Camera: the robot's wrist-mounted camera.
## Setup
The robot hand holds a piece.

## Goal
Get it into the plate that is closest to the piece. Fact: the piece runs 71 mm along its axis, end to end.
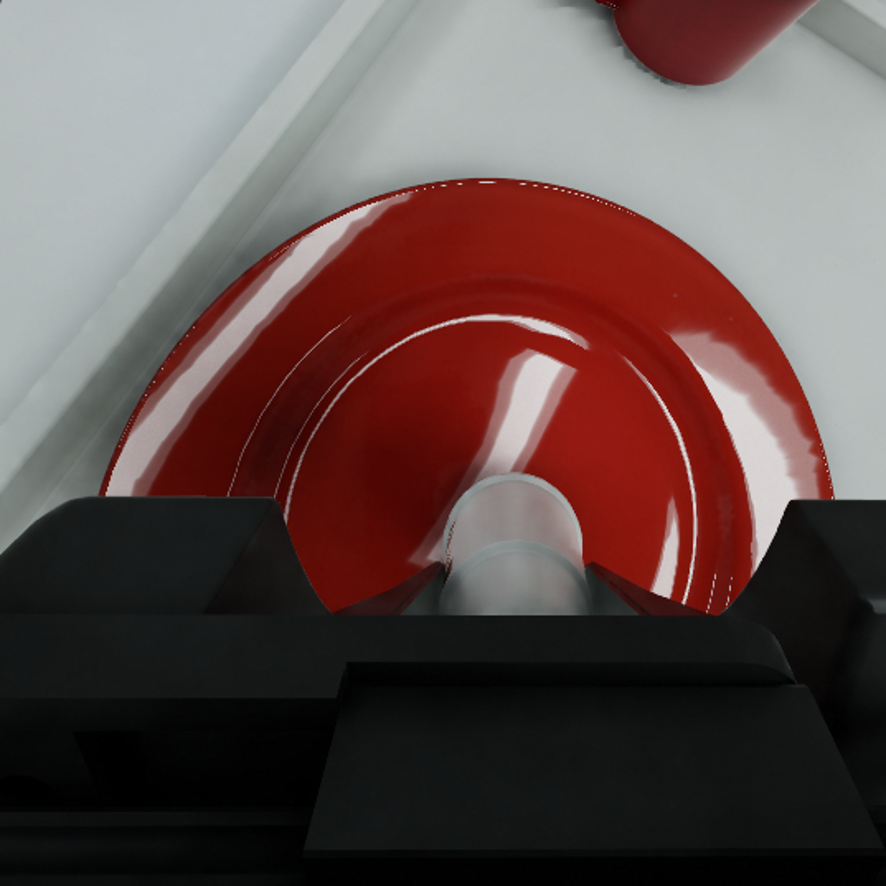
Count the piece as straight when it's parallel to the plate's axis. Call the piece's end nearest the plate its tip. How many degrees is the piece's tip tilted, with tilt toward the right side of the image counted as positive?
10.3°
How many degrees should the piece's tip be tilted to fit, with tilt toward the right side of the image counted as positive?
-10.3°
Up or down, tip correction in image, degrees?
Down 6.0°
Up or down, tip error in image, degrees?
Up 6.0°
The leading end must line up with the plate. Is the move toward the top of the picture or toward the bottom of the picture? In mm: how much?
5.4 mm down
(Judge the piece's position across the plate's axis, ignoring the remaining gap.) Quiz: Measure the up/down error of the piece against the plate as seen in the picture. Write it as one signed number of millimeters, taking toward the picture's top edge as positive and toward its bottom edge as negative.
+5.4 mm
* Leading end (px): (512, 544)
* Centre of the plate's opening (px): (511, 554)
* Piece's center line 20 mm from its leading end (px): (513, 572)
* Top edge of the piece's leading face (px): (512, 471)
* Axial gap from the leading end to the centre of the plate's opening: 8.0 mm
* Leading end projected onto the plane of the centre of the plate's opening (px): (507, 537)
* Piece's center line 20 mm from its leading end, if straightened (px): (526, 564)
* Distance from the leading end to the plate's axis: 5.6 mm
